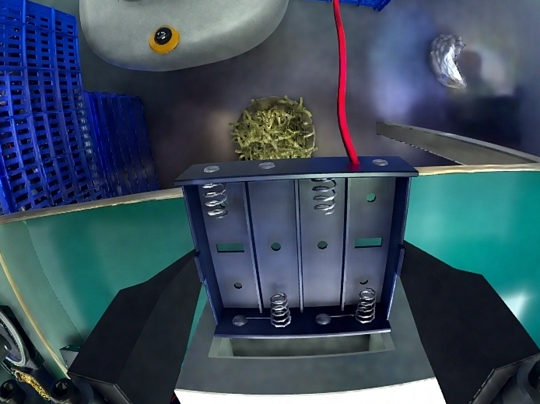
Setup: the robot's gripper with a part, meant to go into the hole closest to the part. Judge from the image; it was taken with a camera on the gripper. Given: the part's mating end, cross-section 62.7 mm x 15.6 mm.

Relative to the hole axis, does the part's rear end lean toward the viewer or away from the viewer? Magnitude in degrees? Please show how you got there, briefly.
If it were straight, the part would be seen about 47° from end-on
It's seen about 43° from end-on
Its rear end leans 47 - 43 = 4° toward the viewer, so its leading end points away from the viewer
Answer: Toward, 4 degrees

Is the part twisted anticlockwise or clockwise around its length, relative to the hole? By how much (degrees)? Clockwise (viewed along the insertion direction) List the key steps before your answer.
Across its leading end, its midline runs from (218, 323) to (385, 318)
Matched to the hole, that would run from (218, 324) to (385, 316)
So it's rolled about 1° clockwise
Answer: Clockwise, 1 degree

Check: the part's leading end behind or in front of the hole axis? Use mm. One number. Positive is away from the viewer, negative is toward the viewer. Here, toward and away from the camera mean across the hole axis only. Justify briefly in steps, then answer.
Leading end at (302, 323), hole at (301, 337)
Gap along the axis ≈ 15.8 mm
Pushed straight in, it lands at (303, 351)
Its miss has a component of 14.1 px toward the viewer
Scale that way ≈ 1.73 px/mm
Offset = 14.1 / 1.73 = 8.2 mm
Answer: -8.2

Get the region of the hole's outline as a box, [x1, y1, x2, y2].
[217, 316, 385, 355]

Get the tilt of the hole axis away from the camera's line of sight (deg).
45 degrees

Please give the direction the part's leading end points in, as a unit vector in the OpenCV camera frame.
[0.04, 0.90, 0.43]

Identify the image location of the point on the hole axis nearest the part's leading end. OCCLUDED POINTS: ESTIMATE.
(300, 309)
